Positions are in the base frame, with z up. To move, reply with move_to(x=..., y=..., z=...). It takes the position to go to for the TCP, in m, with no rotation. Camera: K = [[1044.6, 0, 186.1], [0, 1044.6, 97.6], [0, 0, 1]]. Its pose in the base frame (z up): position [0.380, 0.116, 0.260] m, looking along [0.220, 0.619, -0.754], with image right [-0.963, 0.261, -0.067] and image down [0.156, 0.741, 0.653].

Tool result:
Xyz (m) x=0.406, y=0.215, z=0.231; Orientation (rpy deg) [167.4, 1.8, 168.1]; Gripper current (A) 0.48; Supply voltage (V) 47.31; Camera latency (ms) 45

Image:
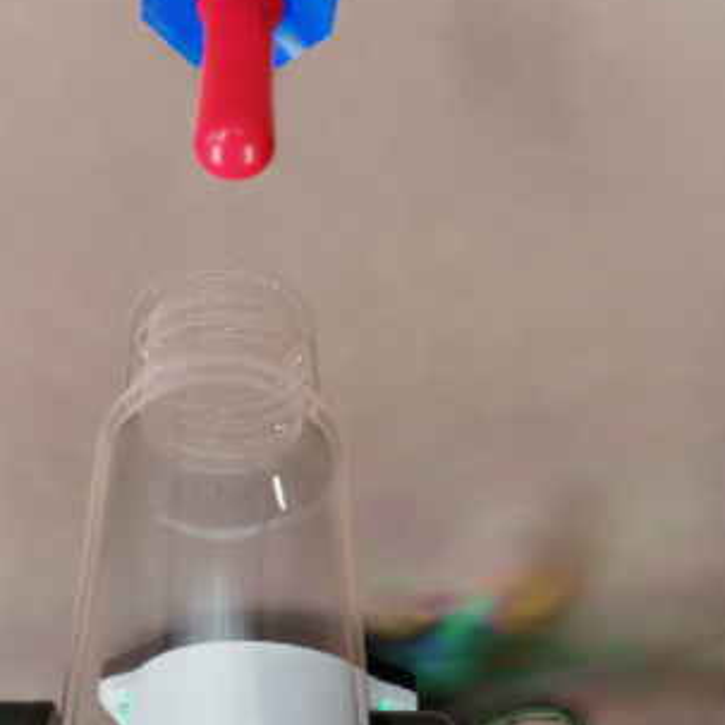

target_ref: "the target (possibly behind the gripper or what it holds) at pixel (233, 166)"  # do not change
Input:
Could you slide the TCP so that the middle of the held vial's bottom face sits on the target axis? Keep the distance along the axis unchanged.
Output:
move_to(x=0.407, y=0.221, z=0.231)
